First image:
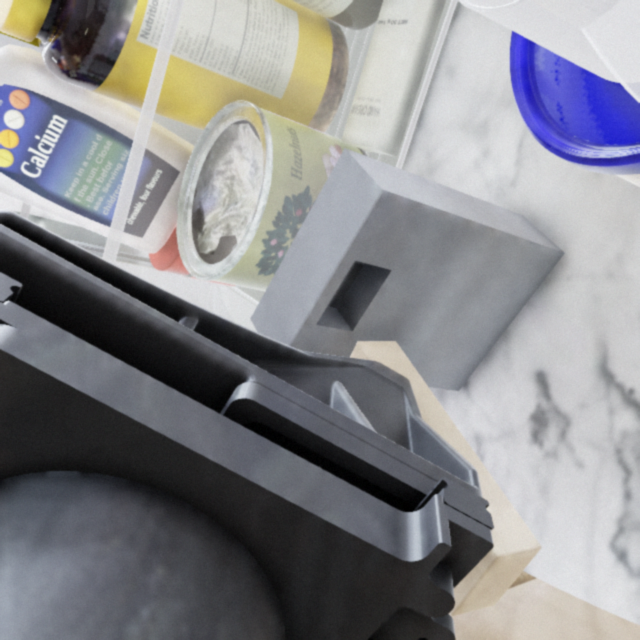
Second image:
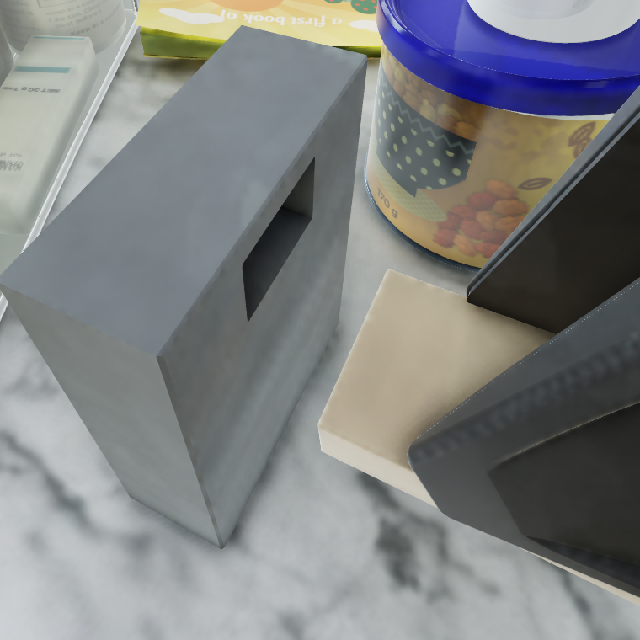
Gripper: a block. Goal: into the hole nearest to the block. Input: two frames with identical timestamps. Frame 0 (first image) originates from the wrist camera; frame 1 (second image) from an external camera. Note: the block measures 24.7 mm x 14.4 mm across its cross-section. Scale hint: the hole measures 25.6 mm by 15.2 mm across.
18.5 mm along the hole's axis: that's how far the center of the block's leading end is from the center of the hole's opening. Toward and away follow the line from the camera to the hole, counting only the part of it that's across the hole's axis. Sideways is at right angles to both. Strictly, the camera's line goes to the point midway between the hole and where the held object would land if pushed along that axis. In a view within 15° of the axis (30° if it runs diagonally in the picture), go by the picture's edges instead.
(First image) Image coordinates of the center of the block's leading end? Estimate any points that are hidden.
[362, 370]

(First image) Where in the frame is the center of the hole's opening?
[353, 297]

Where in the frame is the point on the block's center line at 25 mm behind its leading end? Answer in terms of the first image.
[399, 429]

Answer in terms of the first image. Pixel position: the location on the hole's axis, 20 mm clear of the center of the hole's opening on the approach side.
[381, 337]

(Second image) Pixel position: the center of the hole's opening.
[281, 238]

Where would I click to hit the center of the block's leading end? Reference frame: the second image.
[353, 360]

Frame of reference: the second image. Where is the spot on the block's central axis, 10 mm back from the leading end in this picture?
[421, 389]

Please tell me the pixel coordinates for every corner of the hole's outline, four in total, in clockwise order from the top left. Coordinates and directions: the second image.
[315, 155], [312, 217], [247, 323], [241, 265]

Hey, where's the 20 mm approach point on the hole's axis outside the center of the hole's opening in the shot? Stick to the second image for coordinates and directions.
[399, 281]

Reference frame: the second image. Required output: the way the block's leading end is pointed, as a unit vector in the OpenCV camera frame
[-0.88, -0.33, 0.33]

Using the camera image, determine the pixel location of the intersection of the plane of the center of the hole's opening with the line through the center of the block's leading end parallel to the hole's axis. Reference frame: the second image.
[240, 313]

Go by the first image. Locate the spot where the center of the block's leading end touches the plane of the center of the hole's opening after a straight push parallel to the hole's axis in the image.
[338, 333]

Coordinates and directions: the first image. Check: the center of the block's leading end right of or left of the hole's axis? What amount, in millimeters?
11 mm left

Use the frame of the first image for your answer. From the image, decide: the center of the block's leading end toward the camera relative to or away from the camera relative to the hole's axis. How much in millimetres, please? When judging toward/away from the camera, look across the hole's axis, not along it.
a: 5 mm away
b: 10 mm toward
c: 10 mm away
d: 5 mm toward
c

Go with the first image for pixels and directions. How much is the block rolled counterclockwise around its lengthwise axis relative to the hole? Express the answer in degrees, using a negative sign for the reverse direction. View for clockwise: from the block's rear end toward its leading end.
9.9

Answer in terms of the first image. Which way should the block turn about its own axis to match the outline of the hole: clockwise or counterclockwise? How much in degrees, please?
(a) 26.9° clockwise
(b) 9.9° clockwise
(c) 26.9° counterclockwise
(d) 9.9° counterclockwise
b
